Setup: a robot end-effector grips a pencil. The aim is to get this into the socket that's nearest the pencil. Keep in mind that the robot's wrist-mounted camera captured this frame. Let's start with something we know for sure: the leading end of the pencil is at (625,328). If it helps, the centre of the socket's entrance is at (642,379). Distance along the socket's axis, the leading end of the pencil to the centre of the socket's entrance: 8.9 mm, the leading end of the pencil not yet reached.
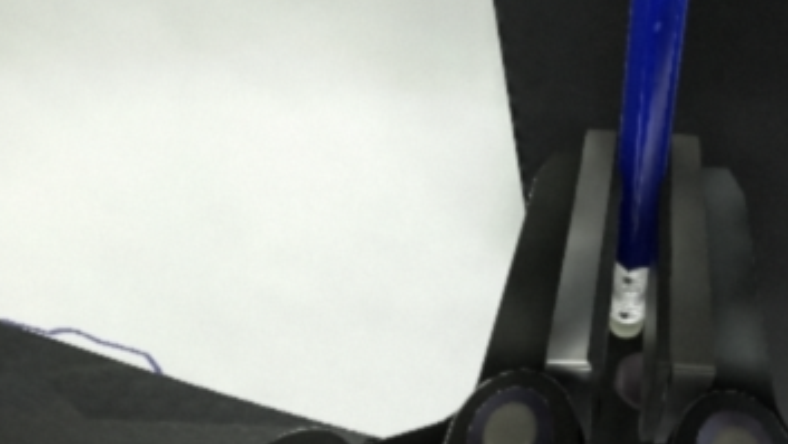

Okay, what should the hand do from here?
Swing the pencil's tail end 6° nearer to the camera, pivoting on its leading end. Shift the pencil 3.6 mm to the right and 3.3 mm nearer to the camera. Then push it straight in.
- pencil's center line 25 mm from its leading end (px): (637,216)
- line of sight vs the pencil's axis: 38°
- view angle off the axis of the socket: 29°
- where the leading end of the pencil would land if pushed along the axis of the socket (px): (623,358)
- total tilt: 6°
